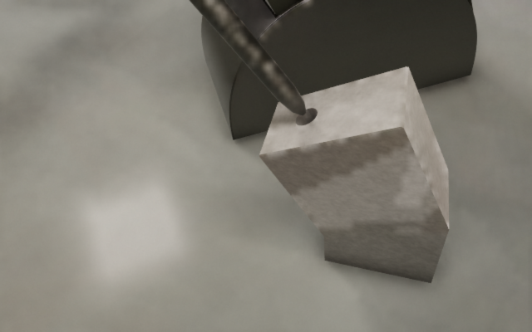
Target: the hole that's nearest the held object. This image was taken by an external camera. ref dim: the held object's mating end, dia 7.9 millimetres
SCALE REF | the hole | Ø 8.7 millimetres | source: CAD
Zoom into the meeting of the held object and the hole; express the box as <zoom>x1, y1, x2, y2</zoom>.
<zoom>250, 50, 350, 150</zoom>
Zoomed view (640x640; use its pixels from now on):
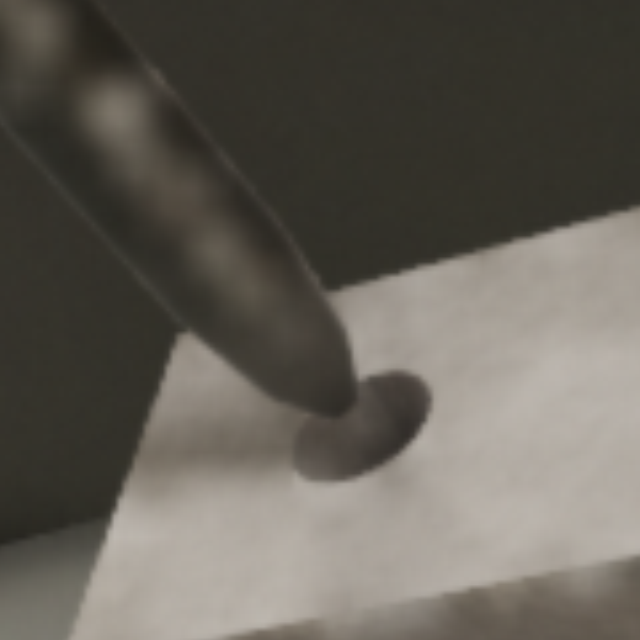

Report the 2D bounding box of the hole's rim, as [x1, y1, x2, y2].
[292, 371, 431, 483]

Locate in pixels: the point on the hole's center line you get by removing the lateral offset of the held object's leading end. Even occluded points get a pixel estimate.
x=349, y=409

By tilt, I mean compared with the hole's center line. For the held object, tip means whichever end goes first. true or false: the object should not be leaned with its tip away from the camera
false

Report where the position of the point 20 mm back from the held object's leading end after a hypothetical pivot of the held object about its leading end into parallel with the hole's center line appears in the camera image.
x=171, y=139

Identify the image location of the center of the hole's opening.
x=360, y=427

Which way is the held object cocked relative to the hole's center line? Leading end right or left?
Right

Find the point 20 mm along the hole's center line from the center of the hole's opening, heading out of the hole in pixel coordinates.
x=187, y=159

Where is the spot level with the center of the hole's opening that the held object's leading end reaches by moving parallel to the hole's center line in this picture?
x=358, y=427

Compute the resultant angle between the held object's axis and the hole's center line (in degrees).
9°
